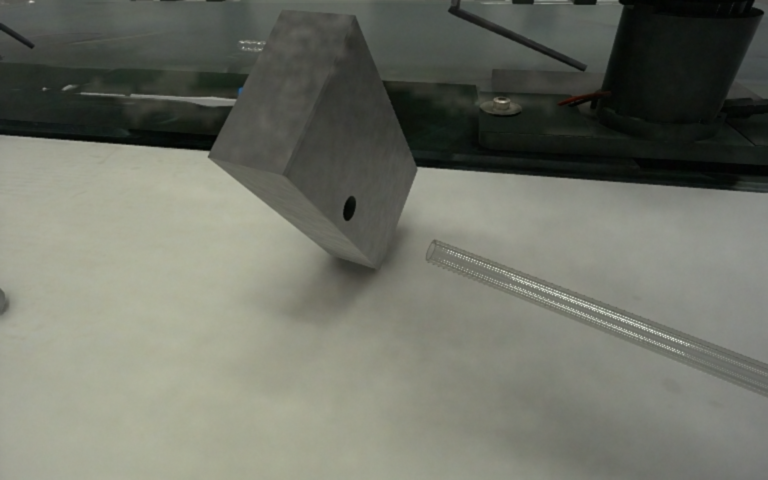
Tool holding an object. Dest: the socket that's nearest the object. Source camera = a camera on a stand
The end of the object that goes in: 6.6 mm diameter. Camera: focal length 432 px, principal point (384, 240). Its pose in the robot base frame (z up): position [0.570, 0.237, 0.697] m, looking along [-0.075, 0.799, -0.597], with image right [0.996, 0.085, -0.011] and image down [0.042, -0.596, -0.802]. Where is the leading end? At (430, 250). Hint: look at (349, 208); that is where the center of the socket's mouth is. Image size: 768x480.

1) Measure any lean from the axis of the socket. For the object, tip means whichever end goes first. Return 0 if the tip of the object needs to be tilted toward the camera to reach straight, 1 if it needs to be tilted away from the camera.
0

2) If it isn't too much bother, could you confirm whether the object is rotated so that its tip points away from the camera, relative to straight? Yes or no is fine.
Yes
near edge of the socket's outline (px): (343, 206)

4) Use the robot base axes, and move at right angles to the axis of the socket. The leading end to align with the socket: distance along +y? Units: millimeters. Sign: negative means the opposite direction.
7.6

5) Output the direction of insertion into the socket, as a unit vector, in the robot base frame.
[-0.93, 0.36, 0.00]
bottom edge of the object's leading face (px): (426, 261)

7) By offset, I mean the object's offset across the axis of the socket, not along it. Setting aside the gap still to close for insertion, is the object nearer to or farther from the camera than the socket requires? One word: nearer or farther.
nearer

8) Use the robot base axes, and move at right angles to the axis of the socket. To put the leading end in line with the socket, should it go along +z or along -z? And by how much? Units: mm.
+z, 0.9 mm

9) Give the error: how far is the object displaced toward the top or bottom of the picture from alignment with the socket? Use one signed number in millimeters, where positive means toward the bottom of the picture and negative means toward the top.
+5.7 mm

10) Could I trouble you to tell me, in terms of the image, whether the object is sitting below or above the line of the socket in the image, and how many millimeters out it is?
Below, 5.7 mm
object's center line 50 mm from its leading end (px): (626, 326)
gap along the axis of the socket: 30.2 mm

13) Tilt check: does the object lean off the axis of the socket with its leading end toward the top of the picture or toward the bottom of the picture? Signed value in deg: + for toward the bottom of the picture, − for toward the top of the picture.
-5
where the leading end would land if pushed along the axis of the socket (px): (336, 224)
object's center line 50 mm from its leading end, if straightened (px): (631, 306)
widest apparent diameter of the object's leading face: 24 px
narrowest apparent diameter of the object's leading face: 7 px
